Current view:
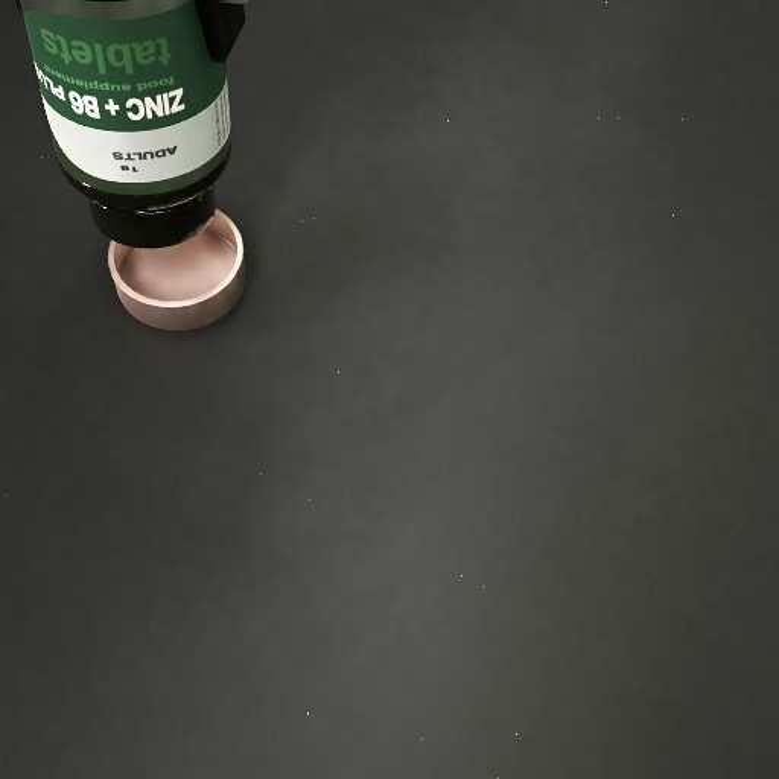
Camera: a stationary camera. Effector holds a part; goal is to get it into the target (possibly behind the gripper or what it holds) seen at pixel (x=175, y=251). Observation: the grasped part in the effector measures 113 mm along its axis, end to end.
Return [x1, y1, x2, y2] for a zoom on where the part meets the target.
[0, 0, 430, 430]
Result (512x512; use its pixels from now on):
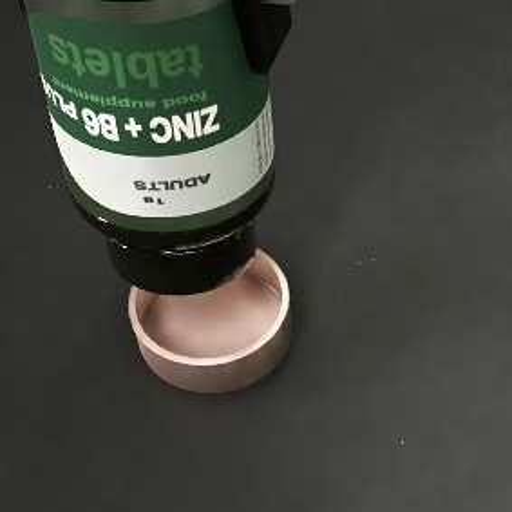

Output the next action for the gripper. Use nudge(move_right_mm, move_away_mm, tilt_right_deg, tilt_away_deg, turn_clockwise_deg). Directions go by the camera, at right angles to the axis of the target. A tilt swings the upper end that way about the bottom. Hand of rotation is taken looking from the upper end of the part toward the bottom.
nudge(4.8, -11.8, -2, -10, 0)

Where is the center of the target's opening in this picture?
[209, 299]

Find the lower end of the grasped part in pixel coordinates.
[183, 246]

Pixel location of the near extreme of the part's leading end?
[193, 295]

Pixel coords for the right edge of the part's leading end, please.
[255, 236]

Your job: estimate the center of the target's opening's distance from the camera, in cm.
44.3 cm

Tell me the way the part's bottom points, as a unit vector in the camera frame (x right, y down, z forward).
[-0.05, 0.63, 0.77]

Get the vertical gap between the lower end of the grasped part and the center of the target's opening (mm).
15.0

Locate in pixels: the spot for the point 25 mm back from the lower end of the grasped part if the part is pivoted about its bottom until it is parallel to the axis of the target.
[172, 195]

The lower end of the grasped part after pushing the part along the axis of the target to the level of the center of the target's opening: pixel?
[189, 274]
